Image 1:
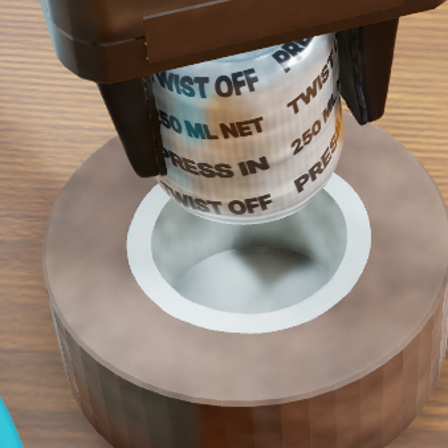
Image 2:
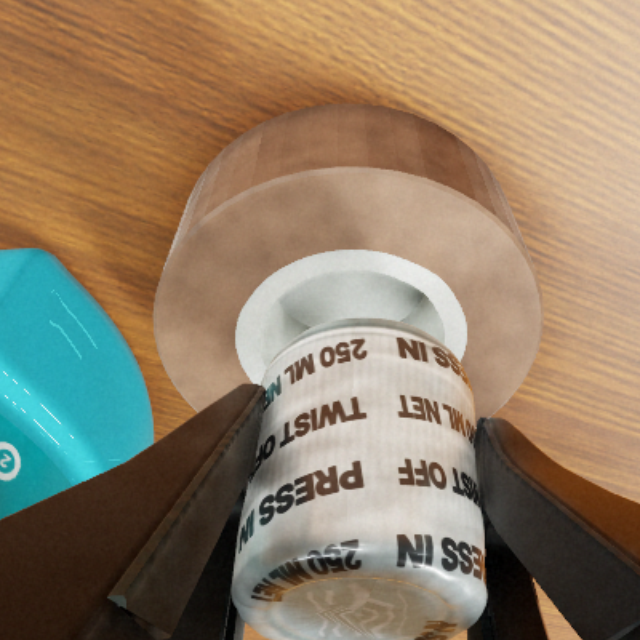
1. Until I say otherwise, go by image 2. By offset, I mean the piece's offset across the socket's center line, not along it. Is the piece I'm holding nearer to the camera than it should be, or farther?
It's nearer than it should be.
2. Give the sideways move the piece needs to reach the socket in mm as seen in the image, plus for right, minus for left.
-2 mm
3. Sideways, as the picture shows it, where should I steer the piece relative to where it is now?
Further left
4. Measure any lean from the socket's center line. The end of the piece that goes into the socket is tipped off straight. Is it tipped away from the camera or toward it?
toward
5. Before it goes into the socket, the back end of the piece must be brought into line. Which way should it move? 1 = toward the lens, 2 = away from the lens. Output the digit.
1
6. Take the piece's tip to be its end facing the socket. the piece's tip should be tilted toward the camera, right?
no
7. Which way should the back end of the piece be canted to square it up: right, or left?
It should be canted right.
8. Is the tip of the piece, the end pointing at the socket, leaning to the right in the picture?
Yes
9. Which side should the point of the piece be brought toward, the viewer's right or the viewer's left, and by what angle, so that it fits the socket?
The viewer's left, 3°
